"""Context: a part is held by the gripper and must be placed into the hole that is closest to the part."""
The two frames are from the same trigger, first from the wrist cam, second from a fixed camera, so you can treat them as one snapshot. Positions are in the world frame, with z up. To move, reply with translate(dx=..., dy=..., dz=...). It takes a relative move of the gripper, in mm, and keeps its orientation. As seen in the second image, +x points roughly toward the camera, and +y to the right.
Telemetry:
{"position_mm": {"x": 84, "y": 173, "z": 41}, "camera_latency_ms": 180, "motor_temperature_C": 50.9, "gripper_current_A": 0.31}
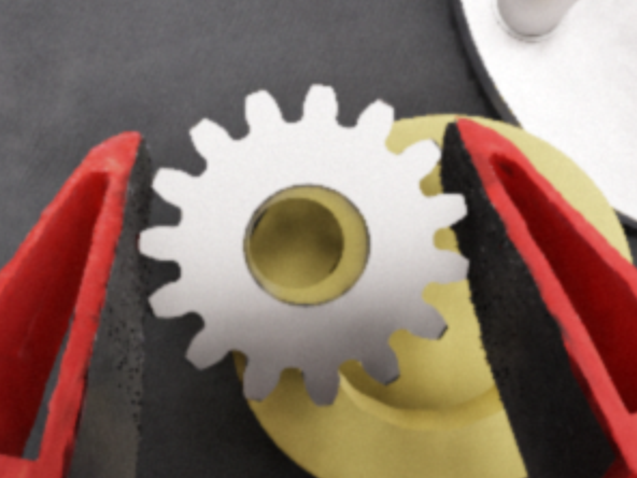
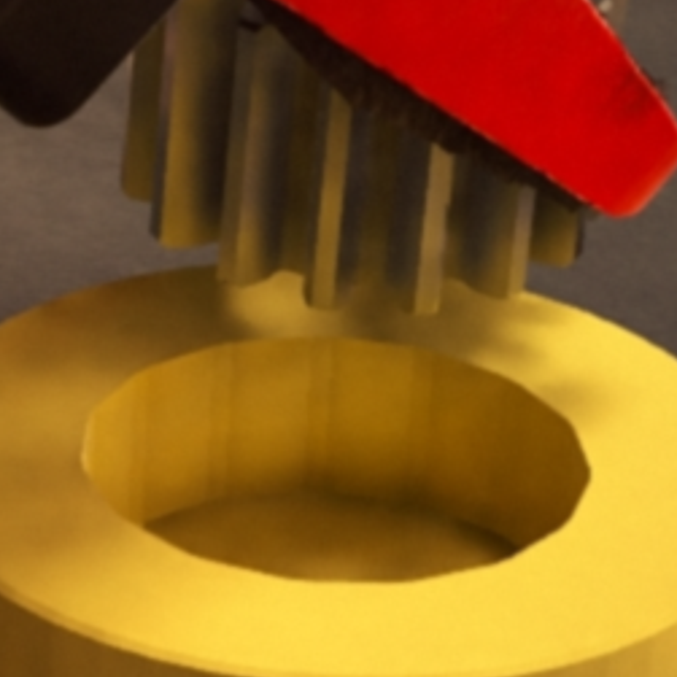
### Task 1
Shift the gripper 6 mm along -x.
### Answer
translate(dx=-6, dy=0, dz=0)
